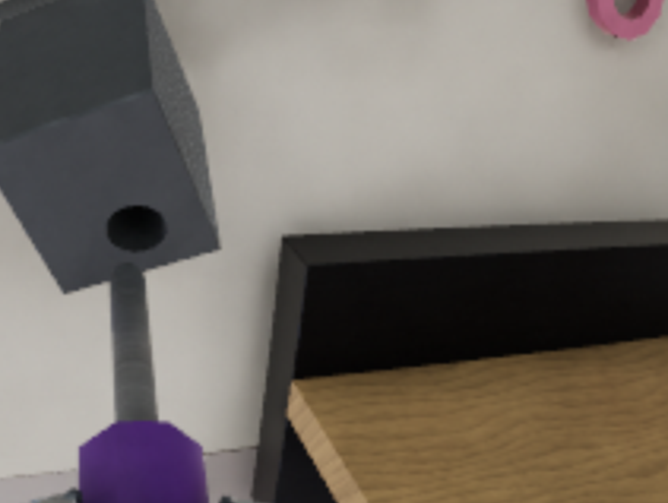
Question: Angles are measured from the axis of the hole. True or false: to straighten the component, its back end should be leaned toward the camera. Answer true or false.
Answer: false
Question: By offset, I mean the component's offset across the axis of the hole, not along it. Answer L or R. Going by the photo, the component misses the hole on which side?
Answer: L
